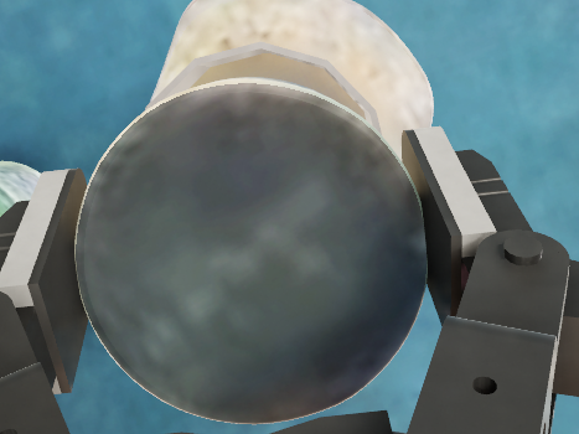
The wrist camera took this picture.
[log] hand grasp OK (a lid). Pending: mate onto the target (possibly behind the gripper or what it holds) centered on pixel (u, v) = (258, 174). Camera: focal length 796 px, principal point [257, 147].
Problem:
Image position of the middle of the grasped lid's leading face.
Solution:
[252, 227]
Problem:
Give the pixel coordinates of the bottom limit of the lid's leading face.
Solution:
[252, 372]
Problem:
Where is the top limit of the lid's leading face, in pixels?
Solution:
[251, 75]
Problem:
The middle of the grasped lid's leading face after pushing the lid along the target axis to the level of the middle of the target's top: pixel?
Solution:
[254, 221]
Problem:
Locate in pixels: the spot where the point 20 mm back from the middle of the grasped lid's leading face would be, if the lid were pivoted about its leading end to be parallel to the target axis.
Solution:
[243, 247]
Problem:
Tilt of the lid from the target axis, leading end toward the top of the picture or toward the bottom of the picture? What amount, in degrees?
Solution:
up, 2 degrees
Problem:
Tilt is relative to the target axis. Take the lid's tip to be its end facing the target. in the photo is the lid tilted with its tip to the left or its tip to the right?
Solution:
left
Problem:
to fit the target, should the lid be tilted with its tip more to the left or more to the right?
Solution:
right
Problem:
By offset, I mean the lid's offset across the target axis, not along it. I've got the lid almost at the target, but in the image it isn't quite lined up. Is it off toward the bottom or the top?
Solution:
bottom
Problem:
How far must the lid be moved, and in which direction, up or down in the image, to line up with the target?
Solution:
10.0 mm up
